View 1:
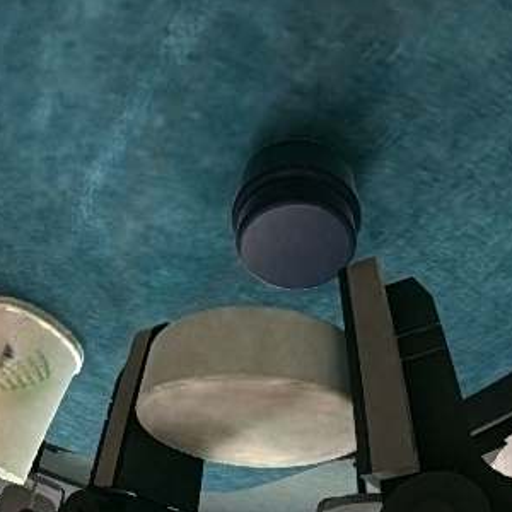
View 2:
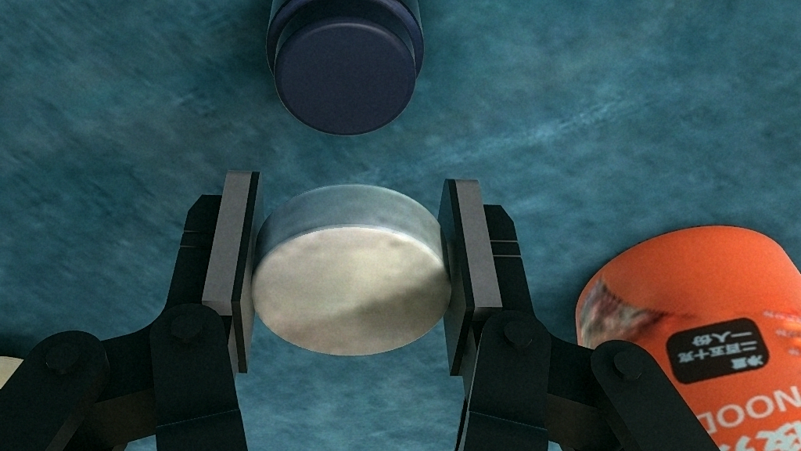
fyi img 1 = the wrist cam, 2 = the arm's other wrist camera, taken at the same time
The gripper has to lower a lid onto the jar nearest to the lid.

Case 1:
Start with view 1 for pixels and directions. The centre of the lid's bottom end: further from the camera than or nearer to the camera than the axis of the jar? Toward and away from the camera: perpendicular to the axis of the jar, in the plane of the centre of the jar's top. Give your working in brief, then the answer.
View 1: leading end at (258, 373), jar at (296, 250)
View 2: leading end at (351, 252), jar at (345, 83)
Let g be the gap along the axis, d the offset away from view 1's camera, and s the offset to the right in view 1
s ≈ -7.2 mm
In view 1 it looks 22.4 mm out along the axis: 0.66 g + 0.75 d + 0.04 s = 22.4
In view 2 it looks 35.0 mm out along the axis: 0.57 g - 0.71 d - 0.41 s = 35.0
Solving: g = 44.8 mm, d = -9.2 mm
Final answer: nearer
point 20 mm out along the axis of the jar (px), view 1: (295, 305)
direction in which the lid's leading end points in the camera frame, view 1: [0.01, -0.68, 0.74]
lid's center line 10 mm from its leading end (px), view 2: (351, 289)
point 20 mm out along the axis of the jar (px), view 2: (344, 135)
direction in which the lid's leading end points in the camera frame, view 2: [-0.04, -0.71, 0.71]
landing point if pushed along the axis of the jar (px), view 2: (352, 121)
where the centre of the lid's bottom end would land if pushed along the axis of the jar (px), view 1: (270, 223)
